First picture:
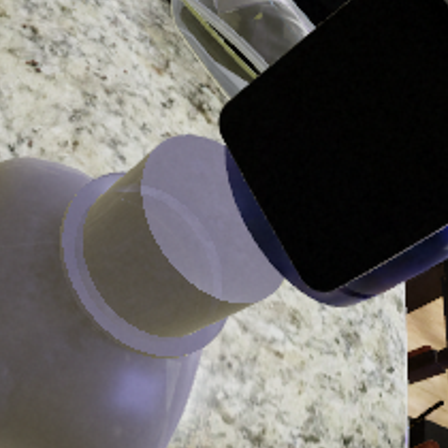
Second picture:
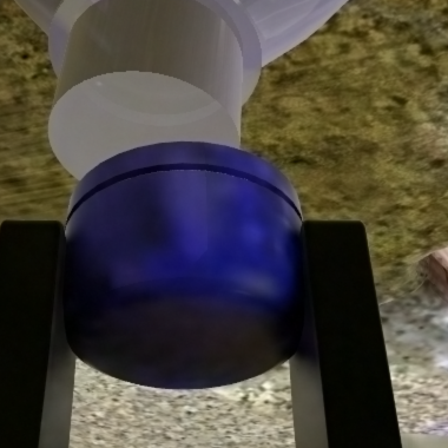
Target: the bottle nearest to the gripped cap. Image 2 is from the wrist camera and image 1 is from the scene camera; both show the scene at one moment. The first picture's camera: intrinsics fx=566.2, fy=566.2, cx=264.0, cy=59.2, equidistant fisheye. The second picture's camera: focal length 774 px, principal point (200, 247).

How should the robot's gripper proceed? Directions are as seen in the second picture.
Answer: Swing the gripped cap's rear end 5° left, pivoting on its leading end. Shift the gripped cap 6.6 mm left and 3.4 mm toward the camera. Then guide it straight on.

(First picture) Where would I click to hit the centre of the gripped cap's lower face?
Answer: (307, 203)

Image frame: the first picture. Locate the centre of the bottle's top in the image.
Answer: (222, 214)

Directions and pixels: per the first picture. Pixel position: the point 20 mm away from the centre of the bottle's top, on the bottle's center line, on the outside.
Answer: (327, 139)

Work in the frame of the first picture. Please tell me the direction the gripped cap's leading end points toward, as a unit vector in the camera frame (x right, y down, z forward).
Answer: [-0.72, 0.57, 0.40]

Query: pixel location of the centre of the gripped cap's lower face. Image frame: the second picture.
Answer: (184, 218)

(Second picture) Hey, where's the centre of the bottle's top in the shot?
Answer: (143, 144)

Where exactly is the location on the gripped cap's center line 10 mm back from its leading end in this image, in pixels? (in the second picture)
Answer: (185, 282)

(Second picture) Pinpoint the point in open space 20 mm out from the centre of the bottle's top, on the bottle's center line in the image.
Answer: (126, 266)

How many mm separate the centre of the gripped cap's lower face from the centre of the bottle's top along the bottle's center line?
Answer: 9.1 mm

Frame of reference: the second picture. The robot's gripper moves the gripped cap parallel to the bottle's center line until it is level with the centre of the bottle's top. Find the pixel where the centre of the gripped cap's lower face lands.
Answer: (189, 167)

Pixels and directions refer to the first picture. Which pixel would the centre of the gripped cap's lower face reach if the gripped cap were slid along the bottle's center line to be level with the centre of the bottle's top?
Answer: (262, 231)
